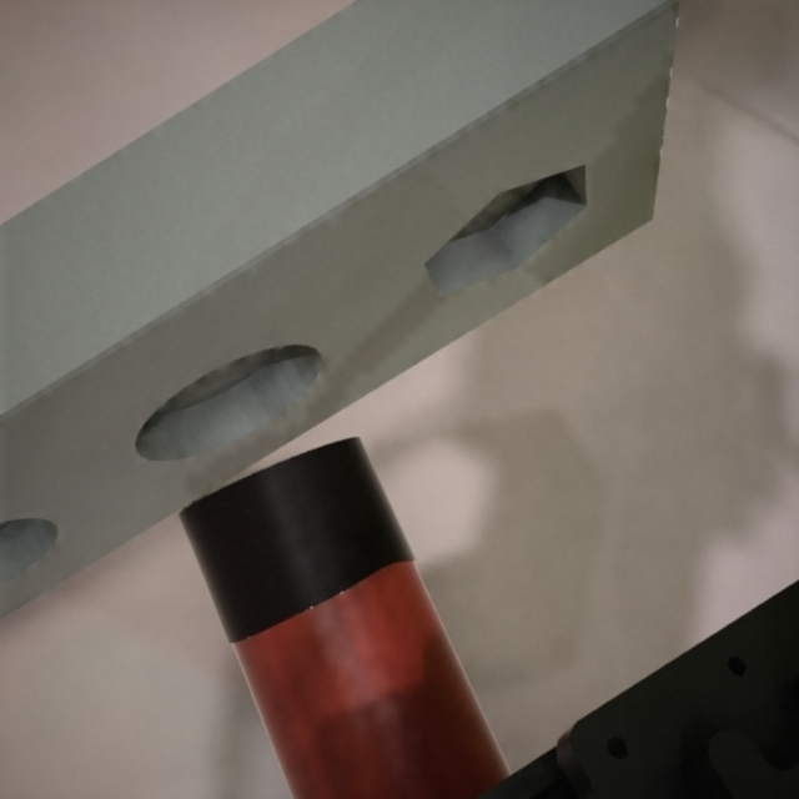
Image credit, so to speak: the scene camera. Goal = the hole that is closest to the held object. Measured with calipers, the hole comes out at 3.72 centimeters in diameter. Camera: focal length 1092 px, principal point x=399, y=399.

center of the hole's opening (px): x=231, y=405
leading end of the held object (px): x=270, y=475
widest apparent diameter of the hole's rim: 207 px
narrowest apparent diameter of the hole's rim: 71 px
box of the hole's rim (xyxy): [135, 345, 321, 460]
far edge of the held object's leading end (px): x=275, y=481
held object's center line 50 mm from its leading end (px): x=382, y=740
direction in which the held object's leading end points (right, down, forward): [-0.40, -0.91, 0.10]
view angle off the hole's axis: 70°
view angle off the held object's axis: 85°
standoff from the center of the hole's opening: 15 mm
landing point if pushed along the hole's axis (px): x=232, y=405
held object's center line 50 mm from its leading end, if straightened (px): x=409, y=730
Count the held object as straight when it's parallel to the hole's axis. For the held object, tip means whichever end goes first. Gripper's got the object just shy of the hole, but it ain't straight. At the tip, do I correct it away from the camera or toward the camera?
Away
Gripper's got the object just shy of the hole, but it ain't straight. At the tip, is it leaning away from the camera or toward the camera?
Toward
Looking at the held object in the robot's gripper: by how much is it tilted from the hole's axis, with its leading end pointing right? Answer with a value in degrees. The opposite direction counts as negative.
6
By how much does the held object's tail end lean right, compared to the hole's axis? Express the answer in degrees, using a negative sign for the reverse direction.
-6
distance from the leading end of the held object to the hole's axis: 0 mm
